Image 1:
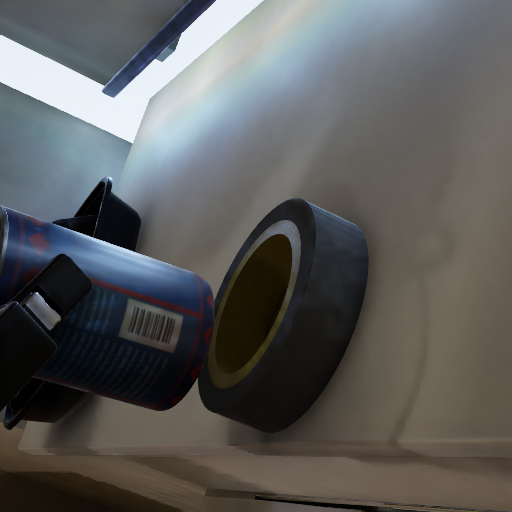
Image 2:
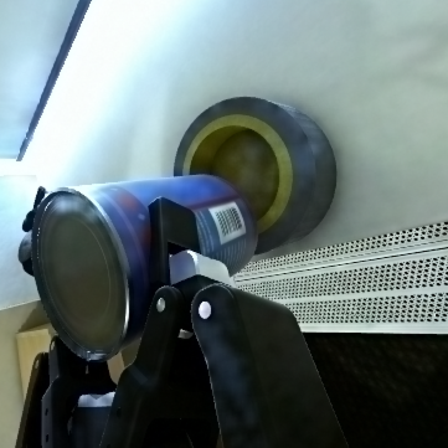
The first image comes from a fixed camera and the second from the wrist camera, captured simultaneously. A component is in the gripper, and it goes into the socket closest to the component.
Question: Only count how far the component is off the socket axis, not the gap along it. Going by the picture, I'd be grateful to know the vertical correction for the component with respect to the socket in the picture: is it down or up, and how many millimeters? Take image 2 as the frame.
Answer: Up, 33.9 mm
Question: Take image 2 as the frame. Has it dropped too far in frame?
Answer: Yes
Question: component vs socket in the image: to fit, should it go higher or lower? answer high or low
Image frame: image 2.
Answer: high
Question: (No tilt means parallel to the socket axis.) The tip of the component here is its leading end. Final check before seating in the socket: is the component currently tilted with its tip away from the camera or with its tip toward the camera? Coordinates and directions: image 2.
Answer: It is tilted with its tip 9° away from the camera.
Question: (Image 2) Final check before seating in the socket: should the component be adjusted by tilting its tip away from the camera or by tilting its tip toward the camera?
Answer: It should be adjusted by tilting its tip 9° toward the camera.
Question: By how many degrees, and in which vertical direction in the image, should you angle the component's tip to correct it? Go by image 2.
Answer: 4° down
